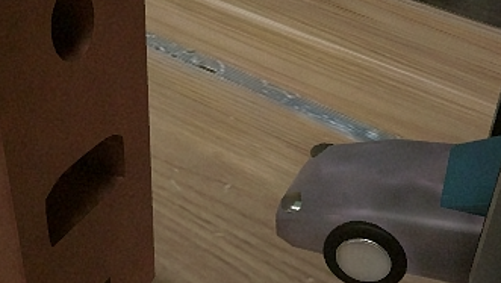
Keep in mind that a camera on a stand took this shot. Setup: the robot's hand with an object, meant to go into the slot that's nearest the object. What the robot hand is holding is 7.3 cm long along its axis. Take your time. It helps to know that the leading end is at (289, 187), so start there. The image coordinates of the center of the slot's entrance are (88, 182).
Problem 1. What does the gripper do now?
Tilt the object's back end 3° toward the bottom of the picture, pivoting on its leading end. Shift the object 7.7 mm toward the bottom of the picture and 5.2 mm away from the viewer. Then guide it straight in.

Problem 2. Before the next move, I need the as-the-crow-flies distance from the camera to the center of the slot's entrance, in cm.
12.6 cm

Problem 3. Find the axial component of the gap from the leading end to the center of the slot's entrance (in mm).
41.1 mm

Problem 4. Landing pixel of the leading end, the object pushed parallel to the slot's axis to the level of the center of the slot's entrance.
(85, 143)

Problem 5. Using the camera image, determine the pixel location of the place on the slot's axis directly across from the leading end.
(285, 232)
